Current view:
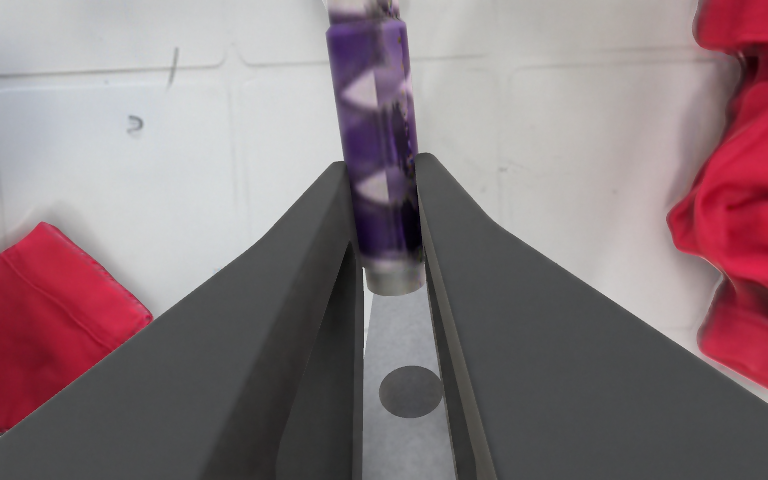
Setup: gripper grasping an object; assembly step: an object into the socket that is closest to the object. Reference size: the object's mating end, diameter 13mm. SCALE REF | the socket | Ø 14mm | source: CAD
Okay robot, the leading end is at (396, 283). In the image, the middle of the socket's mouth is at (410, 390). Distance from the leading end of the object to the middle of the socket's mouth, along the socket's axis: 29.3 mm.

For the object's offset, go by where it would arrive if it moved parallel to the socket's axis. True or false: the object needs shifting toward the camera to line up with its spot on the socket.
True
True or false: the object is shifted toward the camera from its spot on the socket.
False
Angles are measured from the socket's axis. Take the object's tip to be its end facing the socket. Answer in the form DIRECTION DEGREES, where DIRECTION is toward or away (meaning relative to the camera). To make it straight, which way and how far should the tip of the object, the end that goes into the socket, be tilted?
away 15
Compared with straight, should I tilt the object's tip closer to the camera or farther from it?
Farther from the camera.
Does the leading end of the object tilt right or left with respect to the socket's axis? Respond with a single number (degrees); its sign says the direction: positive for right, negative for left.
0
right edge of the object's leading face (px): (425, 279)
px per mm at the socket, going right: 4.6
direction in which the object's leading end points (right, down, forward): [0.12, 0.92, 0.36]
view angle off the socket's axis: 38°
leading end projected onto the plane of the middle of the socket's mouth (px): (408, 383)
